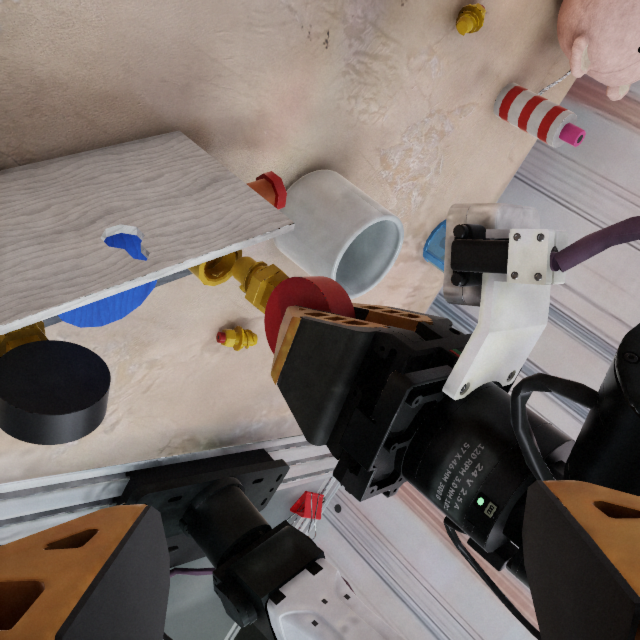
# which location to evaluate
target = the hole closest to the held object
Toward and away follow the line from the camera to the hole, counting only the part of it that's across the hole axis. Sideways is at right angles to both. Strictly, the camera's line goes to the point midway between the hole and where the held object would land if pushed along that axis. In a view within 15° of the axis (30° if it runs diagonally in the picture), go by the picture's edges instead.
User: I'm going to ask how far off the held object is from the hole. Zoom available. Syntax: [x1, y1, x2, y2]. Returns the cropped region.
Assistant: [170, 200, 310, 340]
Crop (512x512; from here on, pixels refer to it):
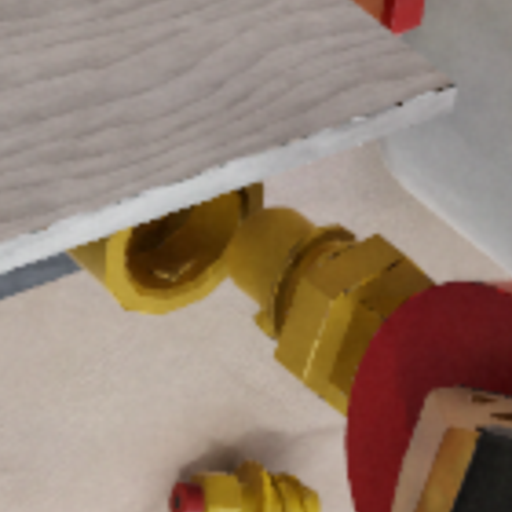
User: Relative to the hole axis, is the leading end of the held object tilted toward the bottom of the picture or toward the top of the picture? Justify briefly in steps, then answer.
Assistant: Leading end at [260, 243]
30 mm back along its center line: [381, 342]
If it were straight, that would be at [380, 351]
The difference has a component of 7.8 px toward the top of the picture
At about 6.79 px/mm, that's 7.8 / 6.79 = 1.1 mm
Its rear end leans asin(1.1 / 30) = 2° that way, so its leading end points toward the bottom of the picture
=> Down
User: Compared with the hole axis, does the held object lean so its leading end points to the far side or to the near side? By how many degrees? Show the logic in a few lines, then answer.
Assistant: If it were straight, the held object would be seen about 52° from end-on
It's seen about 49° from end-on
Its rear end leans 52 - 49 = 3° to the near side, so its leading end points to the far side
=> Far side, 3 degrees
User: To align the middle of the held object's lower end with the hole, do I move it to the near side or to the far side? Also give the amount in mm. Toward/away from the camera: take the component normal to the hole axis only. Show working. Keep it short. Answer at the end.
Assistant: Leading end at [260, 243], hole at [187, 235]
Gap along the axis ≈ 7.9 mm
Pushed straight in, it lands at [230, 216]
Its miss has a component of 18.8 px to the far side
Scale that way ≈ 4.15 px/mm
Offset = 18.8 / 4.15 = 4.5 mm
=> Near side, 4.5 mm
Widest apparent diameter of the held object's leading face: 94 px
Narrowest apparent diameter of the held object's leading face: 62 px
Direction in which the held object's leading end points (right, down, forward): [-0.65, -0.53, 0.54]
